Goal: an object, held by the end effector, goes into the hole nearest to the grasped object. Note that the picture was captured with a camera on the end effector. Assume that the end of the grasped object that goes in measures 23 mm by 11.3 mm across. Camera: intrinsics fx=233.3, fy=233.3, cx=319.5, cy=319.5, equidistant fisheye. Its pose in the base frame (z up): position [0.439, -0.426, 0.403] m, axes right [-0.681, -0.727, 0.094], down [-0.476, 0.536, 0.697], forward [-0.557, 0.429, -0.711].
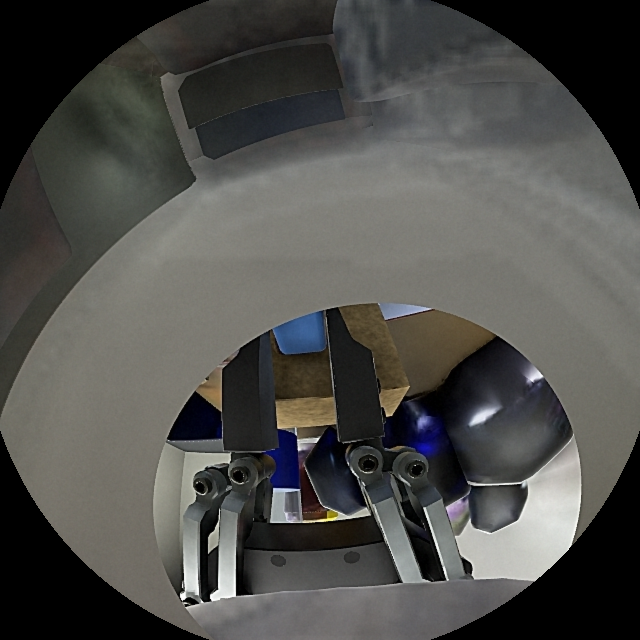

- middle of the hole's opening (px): (298, 343)
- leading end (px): (304, 346)
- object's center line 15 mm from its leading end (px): (299, 327)
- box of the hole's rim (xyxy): [274, 332, 322, 354]
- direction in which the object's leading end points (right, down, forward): [0.08, 0.66, 0.75]
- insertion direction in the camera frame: [0.01, 0.71, 0.70]
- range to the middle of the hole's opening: 12.1 cm
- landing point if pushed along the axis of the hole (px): (304, 348)
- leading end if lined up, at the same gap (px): (298, 341)

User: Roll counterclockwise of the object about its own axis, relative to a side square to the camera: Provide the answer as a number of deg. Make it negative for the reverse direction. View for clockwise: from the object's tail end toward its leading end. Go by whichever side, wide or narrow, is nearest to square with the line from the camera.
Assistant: -8

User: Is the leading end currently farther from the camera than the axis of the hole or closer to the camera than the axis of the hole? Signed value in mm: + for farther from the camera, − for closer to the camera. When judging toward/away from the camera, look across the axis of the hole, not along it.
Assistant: -4.0

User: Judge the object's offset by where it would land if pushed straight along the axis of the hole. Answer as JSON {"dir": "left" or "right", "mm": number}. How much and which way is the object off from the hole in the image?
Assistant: {"dir": "right", "mm": 2.8}

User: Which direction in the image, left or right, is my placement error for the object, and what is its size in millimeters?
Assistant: Right, 2.8 mm

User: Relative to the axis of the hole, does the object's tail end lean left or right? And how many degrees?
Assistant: left, 4°

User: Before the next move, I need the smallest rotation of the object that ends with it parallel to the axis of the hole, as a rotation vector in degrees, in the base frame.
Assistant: [2, 3, -4]

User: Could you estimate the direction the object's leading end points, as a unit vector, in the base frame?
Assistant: [-0.78, 0.62, -0.06]
